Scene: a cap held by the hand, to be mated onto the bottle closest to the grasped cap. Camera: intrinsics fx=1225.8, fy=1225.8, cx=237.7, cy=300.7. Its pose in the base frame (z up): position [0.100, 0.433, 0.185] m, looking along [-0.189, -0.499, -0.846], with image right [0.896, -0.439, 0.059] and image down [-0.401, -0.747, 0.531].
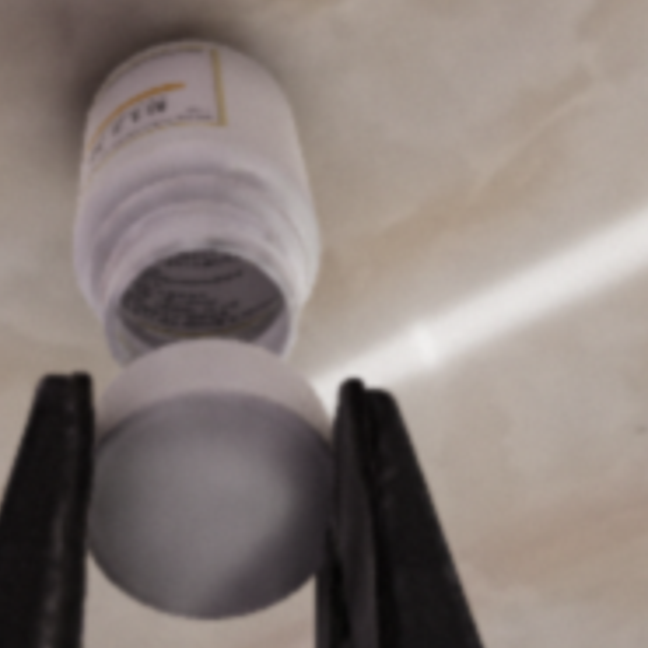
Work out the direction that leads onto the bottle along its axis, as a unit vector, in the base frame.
[0.00, 0.00, -1.00]
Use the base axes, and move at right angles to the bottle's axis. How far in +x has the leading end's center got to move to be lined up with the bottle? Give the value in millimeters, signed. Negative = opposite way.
2.3
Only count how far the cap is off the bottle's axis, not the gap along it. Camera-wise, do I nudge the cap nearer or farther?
nearer
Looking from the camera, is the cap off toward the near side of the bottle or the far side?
Far side
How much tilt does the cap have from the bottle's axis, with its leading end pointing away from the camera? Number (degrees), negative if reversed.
10
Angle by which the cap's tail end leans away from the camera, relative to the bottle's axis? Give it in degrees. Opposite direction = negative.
-10
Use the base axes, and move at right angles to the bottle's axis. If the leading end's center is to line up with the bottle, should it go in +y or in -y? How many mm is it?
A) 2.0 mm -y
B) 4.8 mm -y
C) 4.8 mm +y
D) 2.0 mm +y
C
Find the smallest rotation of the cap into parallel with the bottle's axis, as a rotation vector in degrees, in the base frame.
[9, -4, 0]
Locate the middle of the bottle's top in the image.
(202, 326)
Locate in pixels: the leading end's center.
(208, 452)
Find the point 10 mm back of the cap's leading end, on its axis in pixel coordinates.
(211, 497)
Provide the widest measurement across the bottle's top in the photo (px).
195 px
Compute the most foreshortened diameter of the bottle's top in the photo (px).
162 px
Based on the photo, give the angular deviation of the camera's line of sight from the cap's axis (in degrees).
29°
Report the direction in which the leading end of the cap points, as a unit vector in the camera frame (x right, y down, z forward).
[-0.05, -0.37, 0.93]
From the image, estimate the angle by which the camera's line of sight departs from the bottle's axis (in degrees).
33°
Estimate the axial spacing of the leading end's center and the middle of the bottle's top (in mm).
18.2 mm
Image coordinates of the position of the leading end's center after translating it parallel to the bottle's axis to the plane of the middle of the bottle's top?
(203, 361)
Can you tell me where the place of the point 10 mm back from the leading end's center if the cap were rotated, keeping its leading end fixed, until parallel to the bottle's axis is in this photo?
(212, 510)
